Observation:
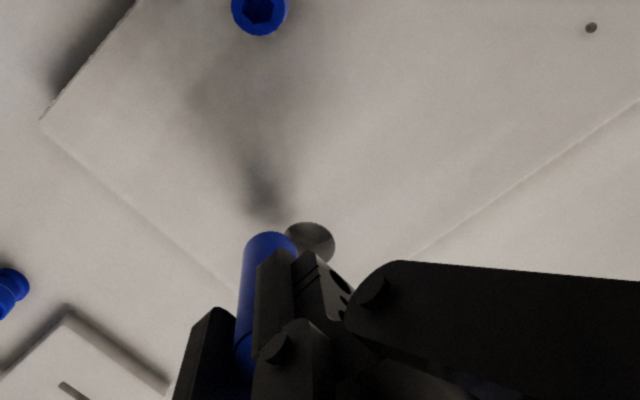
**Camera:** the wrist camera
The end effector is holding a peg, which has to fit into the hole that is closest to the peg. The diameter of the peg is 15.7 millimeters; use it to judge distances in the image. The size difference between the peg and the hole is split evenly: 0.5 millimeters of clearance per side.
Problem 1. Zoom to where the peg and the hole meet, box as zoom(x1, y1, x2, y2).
zoom(130, 130, 350, 350)
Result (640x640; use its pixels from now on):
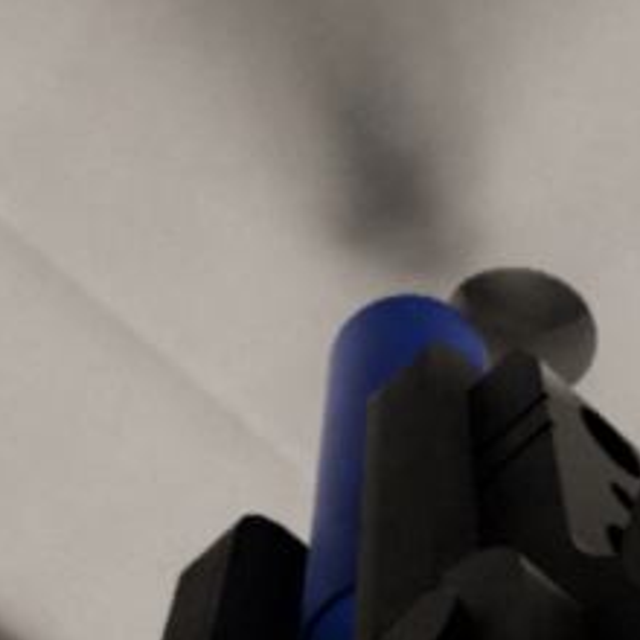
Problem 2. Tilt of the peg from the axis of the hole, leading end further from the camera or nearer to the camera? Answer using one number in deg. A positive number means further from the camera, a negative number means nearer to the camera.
+10
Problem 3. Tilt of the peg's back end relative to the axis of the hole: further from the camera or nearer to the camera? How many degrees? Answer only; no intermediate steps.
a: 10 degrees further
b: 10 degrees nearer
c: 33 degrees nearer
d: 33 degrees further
b
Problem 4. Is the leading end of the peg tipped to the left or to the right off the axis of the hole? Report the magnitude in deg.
Left, 7 degrees
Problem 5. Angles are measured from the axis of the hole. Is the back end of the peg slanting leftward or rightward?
It slants rightward.
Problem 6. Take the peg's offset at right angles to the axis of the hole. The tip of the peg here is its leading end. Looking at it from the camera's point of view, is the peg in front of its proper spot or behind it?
front
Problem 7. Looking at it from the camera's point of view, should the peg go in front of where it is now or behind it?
behind
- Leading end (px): [408, 365]
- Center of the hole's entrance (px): [517, 336]
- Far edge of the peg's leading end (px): [394, 435]
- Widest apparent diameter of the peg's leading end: 159 px
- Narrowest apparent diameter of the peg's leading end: 143 px
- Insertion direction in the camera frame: [0.08, -0.47, 0.88]
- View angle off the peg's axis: 26 degrees
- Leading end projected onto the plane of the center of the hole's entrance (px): [425, 304]
